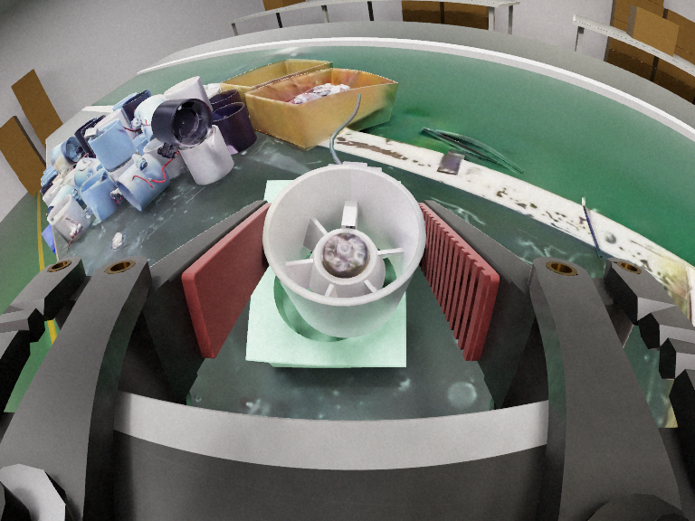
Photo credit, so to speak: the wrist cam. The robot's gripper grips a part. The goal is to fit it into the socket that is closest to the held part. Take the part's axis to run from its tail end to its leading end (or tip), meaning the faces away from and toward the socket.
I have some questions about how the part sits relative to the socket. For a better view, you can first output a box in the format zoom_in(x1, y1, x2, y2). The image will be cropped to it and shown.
zoom_in(210, 170, 470, 430)
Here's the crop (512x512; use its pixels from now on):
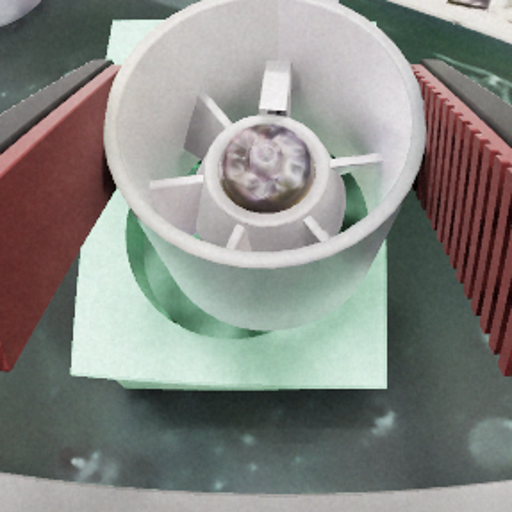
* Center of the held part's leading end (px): (269, 222)
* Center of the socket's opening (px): (231, 229)
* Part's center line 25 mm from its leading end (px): (267, 181)
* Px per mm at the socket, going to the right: 3.8
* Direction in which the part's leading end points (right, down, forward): [0.01, 0.42, 0.91]

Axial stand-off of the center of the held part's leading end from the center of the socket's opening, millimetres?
Can't tell exactly from nearly end-on: probably 0 to 14 mm. A look from the side would help.
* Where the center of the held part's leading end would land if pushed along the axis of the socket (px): (269, 227)
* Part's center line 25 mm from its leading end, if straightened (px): (266, 193)

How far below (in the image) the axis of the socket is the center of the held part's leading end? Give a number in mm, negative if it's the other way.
-1

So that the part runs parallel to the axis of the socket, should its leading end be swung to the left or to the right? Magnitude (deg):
0 degrees

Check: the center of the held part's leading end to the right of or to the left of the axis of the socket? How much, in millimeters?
10 mm right

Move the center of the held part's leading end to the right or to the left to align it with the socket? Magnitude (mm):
10 mm left

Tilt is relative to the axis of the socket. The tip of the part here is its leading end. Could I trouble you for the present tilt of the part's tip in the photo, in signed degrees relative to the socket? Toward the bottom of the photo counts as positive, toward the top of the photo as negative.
+6°

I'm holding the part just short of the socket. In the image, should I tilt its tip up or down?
Up
